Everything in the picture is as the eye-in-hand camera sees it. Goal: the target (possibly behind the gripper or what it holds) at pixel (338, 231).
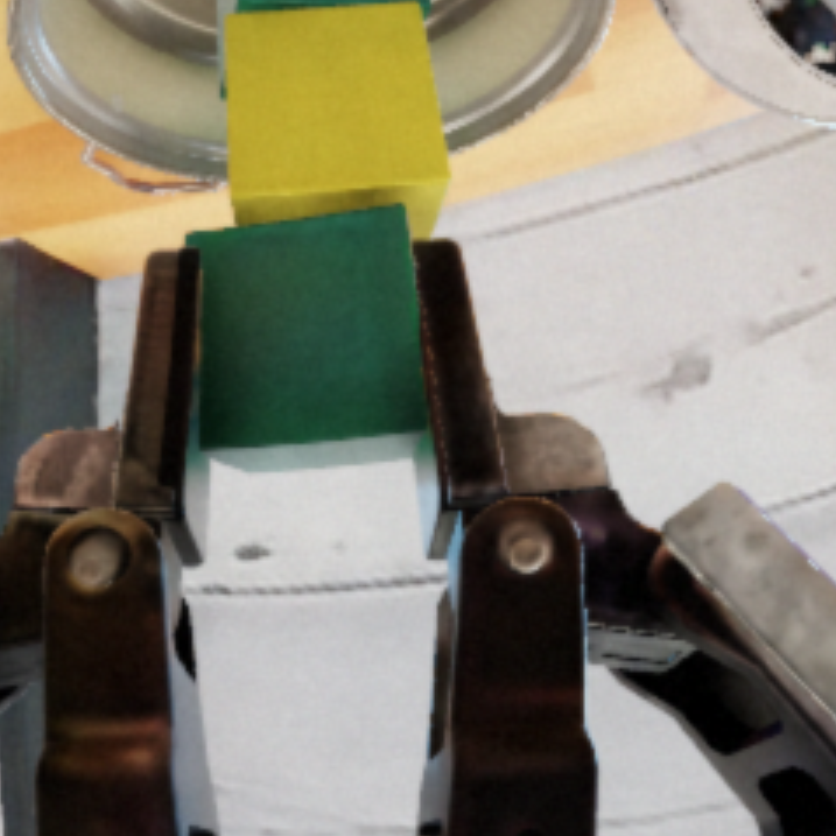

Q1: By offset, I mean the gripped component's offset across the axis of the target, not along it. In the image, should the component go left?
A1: No

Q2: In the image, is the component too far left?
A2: Yes

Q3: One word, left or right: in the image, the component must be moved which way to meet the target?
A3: right

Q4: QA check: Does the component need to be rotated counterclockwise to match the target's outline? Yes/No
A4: No

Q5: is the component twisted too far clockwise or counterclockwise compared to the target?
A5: counterclockwise

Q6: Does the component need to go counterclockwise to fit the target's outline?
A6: No

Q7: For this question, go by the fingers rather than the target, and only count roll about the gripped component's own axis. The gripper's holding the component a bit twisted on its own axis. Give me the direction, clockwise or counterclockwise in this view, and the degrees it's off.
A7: Counterclockwise, 11°

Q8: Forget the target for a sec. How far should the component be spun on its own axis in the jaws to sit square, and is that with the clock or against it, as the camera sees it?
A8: 11 degrees with the clock

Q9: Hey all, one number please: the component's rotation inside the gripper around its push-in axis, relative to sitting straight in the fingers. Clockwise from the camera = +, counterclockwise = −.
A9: -11°
